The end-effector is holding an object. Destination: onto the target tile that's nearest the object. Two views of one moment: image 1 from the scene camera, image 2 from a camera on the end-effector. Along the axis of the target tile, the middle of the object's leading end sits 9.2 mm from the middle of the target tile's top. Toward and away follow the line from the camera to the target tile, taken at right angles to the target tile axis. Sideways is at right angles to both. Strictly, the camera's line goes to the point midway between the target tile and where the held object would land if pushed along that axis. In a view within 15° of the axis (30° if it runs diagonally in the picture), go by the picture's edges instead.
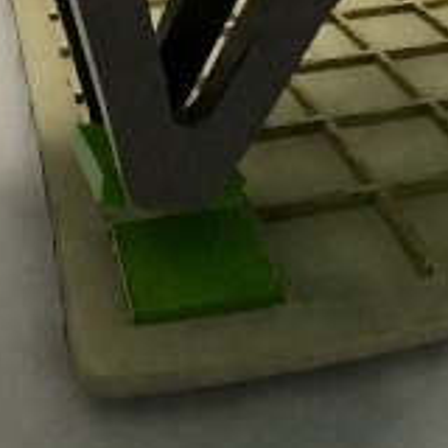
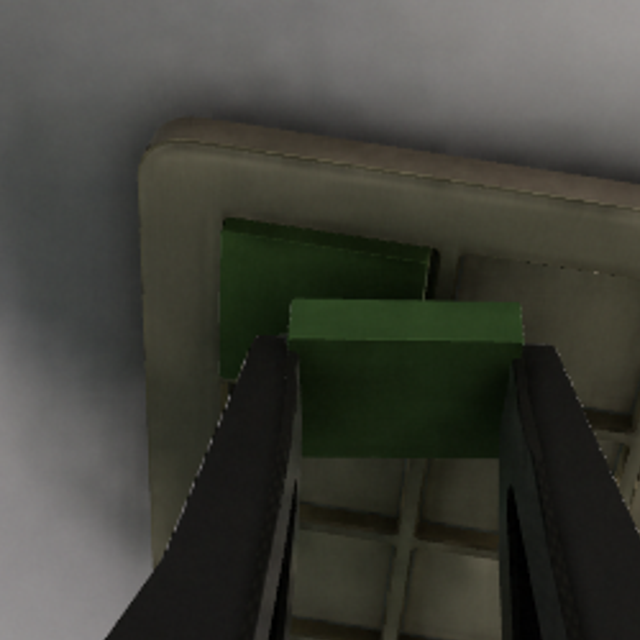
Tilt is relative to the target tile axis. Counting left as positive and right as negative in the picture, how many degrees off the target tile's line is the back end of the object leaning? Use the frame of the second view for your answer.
-9°

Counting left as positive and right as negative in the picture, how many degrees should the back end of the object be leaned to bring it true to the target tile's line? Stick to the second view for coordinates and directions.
9°

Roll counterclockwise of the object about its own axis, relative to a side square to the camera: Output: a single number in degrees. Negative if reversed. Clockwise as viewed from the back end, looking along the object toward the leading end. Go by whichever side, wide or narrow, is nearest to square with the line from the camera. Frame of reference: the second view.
-1

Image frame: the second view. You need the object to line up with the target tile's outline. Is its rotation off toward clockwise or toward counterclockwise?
It's off toward counterclockwise.

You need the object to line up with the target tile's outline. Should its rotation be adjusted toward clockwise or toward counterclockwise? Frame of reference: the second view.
It should be adjusted toward clockwise.

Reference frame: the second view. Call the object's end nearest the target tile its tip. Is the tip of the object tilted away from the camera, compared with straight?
No

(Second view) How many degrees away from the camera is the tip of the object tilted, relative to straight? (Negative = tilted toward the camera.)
-10°

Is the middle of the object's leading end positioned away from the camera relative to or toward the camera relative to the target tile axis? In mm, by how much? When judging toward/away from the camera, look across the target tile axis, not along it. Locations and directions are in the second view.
Toward, 6.0 mm

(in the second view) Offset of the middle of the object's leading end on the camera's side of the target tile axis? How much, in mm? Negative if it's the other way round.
6.0

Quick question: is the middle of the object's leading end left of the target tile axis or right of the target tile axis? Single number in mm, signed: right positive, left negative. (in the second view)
11.1

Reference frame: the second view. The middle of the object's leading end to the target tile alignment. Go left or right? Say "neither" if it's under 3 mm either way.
Left
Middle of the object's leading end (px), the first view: (152, 177)
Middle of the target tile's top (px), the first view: (192, 255)
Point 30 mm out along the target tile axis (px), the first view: (196, 96)
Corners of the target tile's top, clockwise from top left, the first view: (110, 222), (241, 203), (283, 291), (132, 314)
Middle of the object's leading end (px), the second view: (404, 363)
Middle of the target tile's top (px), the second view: (318, 323)
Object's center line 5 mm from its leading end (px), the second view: (403, 400)
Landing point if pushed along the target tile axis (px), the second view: (414, 309)
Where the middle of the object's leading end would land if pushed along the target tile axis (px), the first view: (152, 220)

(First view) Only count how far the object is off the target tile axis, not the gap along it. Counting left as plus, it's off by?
7.4 mm

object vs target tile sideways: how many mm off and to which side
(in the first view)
7.4 mm, left
